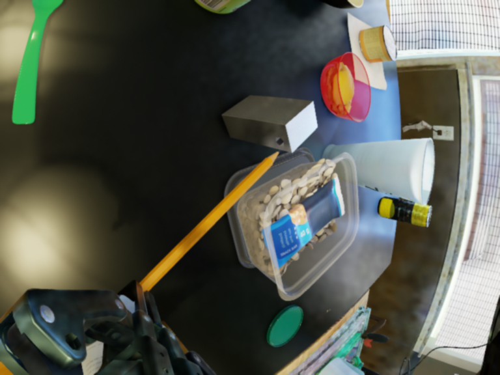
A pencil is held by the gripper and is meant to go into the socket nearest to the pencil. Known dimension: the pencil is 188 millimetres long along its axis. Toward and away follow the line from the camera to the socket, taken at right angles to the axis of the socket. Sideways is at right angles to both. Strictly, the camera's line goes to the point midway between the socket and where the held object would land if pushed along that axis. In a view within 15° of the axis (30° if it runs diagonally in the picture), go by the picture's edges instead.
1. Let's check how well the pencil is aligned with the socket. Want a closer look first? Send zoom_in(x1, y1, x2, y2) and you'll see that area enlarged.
zoom_in(220, 110, 320, 210)
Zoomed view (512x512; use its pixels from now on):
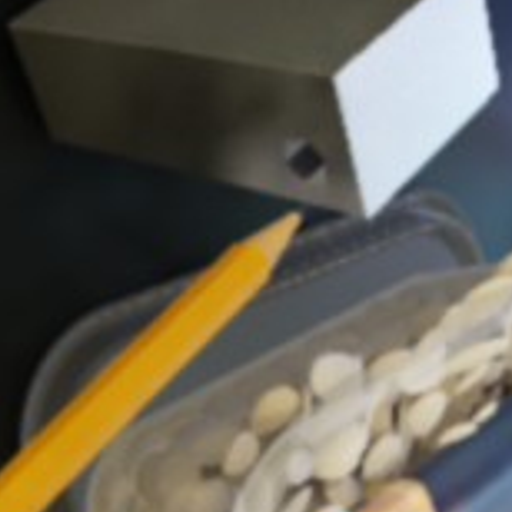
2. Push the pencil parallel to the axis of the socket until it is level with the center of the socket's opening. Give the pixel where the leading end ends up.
(350, 164)
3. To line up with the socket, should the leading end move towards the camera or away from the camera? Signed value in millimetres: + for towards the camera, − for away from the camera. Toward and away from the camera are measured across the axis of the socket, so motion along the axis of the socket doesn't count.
-9.1
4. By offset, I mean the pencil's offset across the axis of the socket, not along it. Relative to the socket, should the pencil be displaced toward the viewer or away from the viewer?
Away from the viewer
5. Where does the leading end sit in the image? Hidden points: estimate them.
(305, 207)
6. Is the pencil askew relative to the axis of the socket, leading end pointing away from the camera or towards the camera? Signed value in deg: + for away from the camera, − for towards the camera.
+3.2
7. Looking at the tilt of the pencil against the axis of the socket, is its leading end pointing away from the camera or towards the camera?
away
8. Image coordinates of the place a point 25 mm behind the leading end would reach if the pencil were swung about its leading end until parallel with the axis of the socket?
(214, 294)
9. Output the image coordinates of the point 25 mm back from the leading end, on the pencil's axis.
(219, 293)
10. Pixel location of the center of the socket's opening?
(305, 161)
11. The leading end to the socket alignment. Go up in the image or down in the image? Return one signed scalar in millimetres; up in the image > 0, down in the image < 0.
+6.0
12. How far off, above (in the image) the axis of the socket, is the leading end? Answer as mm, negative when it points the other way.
-6.0
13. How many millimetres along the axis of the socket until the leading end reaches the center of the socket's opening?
13.6 mm
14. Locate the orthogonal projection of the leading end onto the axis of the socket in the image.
(260, 202)
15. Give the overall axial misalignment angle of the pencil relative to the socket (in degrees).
3.3
